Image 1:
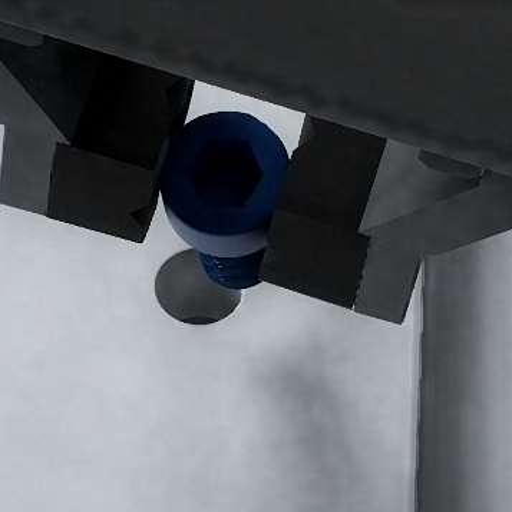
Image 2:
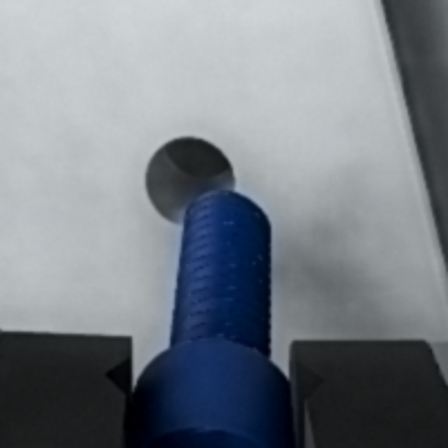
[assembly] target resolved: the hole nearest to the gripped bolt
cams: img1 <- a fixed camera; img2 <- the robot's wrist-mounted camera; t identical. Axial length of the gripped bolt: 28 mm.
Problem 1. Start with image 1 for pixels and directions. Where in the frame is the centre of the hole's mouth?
[199, 285]
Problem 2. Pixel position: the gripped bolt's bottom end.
[239, 251]
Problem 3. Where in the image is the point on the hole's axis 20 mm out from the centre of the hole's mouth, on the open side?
[199, 183]
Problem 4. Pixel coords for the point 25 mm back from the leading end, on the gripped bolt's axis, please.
[226, 182]
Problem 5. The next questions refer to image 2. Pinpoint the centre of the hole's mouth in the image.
[190, 183]
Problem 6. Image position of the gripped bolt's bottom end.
[227, 225]
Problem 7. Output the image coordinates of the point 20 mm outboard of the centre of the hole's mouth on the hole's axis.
[168, 271]
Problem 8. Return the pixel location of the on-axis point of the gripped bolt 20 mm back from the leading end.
[216, 402]
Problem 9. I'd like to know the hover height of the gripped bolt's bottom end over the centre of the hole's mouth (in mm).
9 mm
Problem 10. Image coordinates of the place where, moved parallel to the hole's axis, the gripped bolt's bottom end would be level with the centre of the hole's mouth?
[232, 187]
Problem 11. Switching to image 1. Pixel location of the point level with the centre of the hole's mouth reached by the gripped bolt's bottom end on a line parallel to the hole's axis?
[238, 297]
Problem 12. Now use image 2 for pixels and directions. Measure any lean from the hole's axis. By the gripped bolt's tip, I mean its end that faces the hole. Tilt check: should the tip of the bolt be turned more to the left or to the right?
right
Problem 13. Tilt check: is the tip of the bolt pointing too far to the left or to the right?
left
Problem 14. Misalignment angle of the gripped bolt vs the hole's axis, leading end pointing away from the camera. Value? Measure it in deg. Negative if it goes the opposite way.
-15
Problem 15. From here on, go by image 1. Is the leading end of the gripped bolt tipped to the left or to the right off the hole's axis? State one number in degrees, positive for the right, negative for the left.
+3
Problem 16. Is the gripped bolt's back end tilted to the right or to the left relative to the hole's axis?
Left
